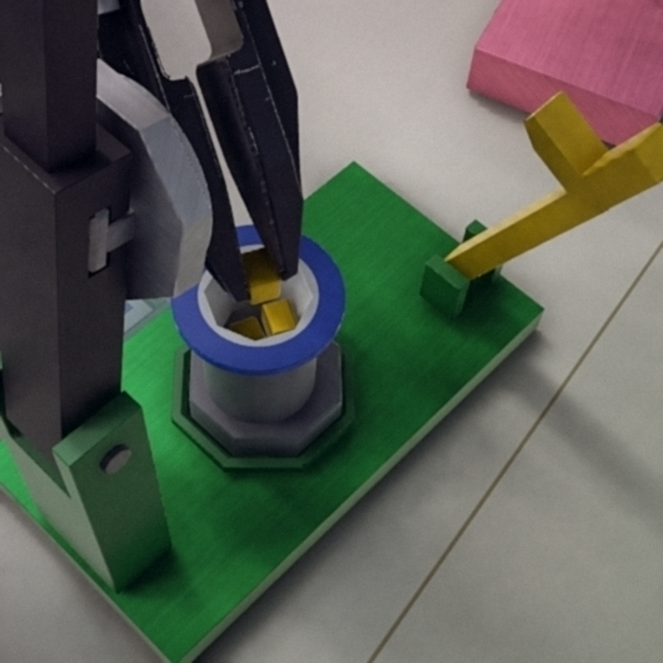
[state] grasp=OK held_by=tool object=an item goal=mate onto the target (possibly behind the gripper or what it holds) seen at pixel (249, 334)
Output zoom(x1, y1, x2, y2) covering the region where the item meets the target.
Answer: zoom(140, 250, 350, 460)
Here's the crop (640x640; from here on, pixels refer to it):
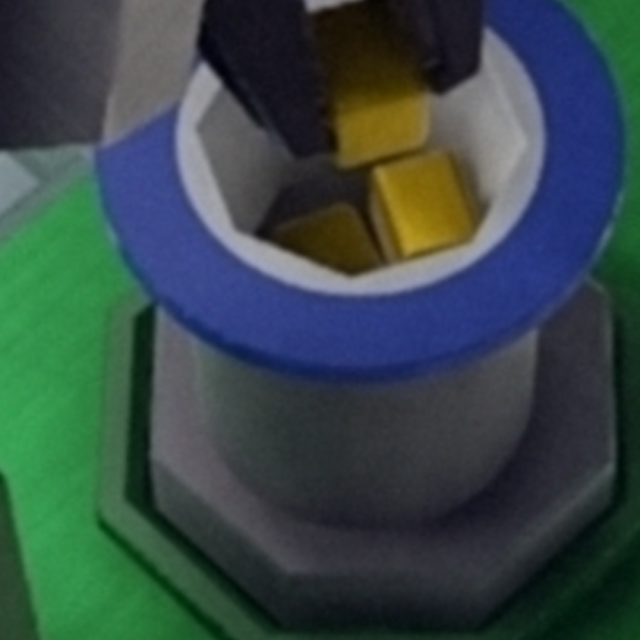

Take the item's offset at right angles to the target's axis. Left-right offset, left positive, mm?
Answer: -2.7 mm

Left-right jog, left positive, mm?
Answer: 2.7 mm

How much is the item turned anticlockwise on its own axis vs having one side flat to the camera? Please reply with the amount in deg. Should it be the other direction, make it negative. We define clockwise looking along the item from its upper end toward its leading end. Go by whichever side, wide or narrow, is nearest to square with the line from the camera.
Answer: 18

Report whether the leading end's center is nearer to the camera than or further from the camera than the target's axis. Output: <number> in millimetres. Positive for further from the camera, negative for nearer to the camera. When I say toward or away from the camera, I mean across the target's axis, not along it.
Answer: -5.0

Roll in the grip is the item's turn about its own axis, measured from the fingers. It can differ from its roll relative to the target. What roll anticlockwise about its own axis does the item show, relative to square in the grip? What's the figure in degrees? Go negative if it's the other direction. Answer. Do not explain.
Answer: -7

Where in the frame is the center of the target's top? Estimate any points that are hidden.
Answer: (332, 258)

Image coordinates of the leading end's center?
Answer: (361, 107)

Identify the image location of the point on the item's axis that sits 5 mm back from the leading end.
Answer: (360, 72)

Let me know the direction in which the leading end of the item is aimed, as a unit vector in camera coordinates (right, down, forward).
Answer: [-0.05, 0.50, 0.86]

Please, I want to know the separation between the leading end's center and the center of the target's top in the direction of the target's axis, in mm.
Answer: 31.9

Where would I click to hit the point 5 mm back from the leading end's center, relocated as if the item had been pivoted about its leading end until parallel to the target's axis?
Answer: (360, 72)

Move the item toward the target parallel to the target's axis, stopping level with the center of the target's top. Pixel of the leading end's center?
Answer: (364, 307)

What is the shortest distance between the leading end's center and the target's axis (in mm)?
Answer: 5.6
